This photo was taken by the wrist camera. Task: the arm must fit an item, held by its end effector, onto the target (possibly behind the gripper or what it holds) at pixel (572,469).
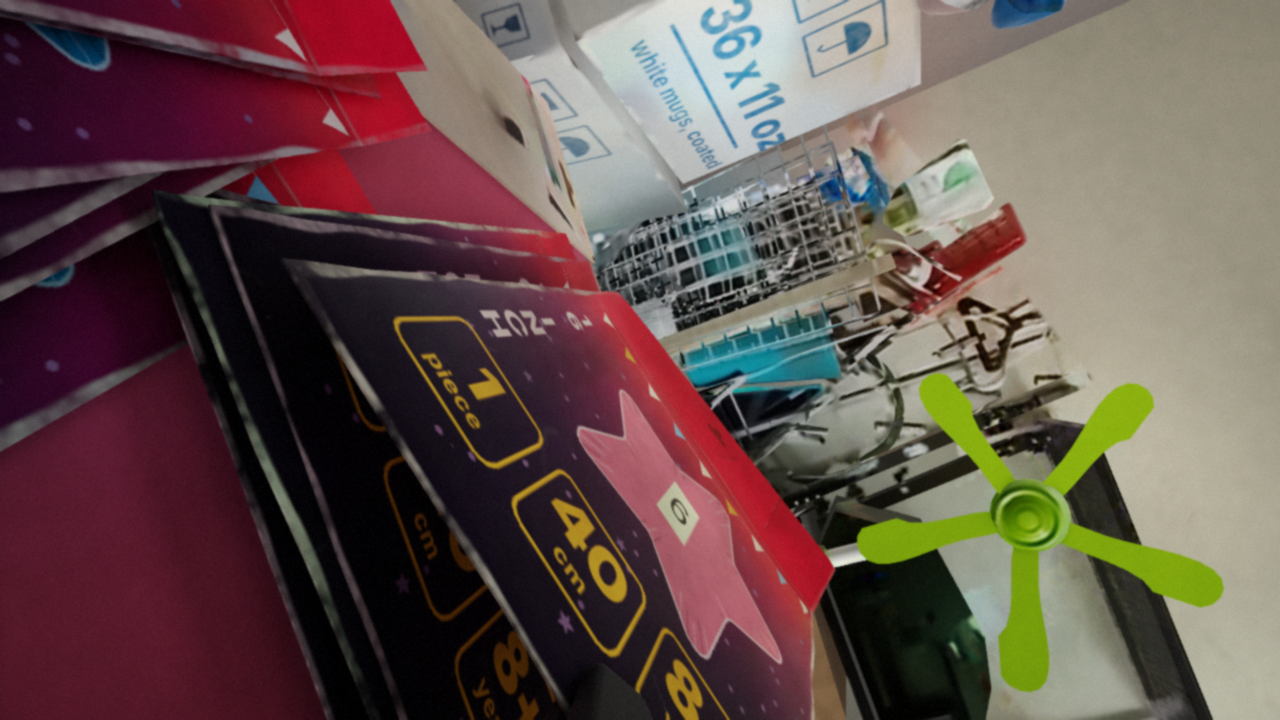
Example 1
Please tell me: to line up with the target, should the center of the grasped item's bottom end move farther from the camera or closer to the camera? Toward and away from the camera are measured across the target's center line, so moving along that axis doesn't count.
farther
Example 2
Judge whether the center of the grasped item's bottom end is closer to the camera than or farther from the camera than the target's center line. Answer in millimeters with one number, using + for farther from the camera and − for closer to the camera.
-17.2
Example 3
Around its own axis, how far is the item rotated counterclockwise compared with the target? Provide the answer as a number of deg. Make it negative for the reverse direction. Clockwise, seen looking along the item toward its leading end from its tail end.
-1
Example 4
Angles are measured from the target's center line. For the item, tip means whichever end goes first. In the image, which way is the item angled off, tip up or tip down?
Tip down
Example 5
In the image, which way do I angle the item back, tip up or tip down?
Tip up
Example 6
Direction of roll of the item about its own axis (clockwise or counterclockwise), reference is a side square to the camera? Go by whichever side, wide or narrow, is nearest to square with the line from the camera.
counterclockwise
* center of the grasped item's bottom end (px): [654, 505]
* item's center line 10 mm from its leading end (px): [679, 489]
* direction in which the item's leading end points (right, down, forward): [-0.80, 0.56, 0.23]
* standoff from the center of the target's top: 30.9 mm
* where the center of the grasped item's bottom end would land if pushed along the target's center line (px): [569, 532]
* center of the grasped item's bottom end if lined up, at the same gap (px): [650, 443]
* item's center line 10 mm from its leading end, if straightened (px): [682, 496]
